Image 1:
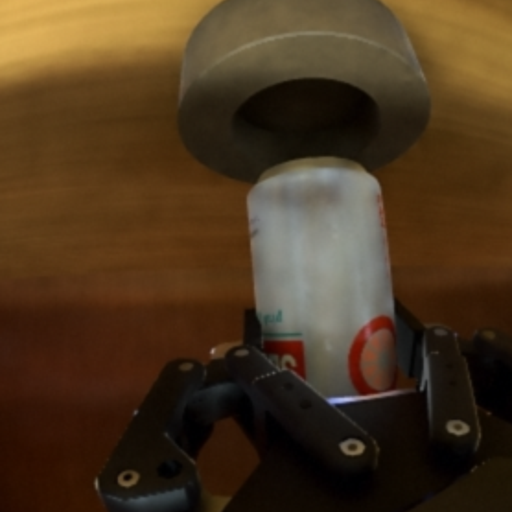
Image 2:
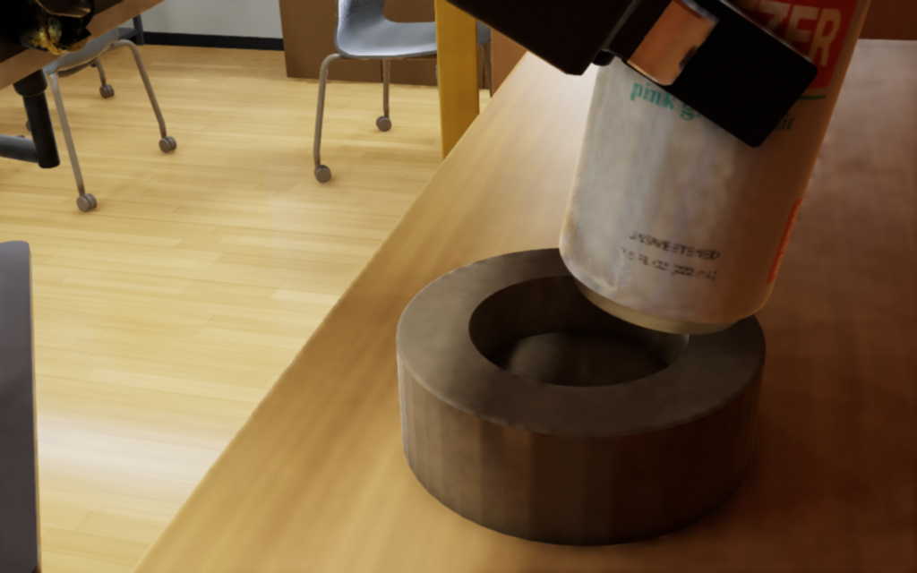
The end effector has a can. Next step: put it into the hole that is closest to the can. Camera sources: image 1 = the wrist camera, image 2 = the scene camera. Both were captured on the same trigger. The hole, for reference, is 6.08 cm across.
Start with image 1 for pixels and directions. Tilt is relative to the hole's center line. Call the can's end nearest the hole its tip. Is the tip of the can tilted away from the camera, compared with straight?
No

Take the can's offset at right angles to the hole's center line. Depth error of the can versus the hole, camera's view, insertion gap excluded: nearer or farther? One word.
farther

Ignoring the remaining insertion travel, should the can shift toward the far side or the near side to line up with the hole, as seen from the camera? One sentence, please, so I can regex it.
It should shift toward the near side.
